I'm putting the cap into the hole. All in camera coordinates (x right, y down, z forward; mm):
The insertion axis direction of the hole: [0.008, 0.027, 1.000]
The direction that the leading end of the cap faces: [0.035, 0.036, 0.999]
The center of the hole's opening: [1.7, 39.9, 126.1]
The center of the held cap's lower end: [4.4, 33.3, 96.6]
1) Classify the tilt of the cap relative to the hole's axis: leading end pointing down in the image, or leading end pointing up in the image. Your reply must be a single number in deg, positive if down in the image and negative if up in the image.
+1
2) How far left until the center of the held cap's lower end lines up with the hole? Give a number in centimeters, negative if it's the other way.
+0.3
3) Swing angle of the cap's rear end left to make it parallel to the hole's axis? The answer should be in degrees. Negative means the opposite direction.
-2
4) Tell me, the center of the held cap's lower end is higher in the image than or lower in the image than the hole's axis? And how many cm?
Higher, 0.6 cm
